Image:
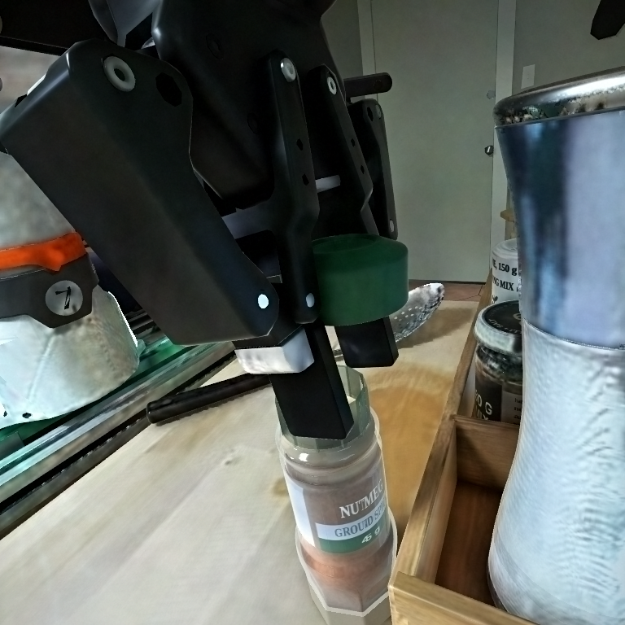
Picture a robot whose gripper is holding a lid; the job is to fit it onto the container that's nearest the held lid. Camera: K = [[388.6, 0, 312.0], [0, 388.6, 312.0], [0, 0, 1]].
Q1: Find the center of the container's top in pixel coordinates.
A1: (320, 387)
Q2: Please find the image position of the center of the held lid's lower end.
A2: (346, 301)
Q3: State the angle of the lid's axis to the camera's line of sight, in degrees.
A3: 69 degrees
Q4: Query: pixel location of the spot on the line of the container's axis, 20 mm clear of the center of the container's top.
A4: (311, 339)
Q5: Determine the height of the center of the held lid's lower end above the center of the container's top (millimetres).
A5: 33 mm
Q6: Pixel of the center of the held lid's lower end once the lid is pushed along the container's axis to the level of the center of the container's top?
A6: (357, 386)
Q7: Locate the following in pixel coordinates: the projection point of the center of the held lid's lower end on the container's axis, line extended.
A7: (305, 304)
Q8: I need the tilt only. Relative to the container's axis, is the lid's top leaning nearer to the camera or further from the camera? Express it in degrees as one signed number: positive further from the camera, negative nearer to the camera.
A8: 0
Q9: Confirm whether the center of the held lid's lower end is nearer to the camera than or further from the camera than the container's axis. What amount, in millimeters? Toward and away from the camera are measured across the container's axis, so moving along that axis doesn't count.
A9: Nearer, 3 mm
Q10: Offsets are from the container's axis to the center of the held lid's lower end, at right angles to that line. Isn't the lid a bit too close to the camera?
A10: Yes
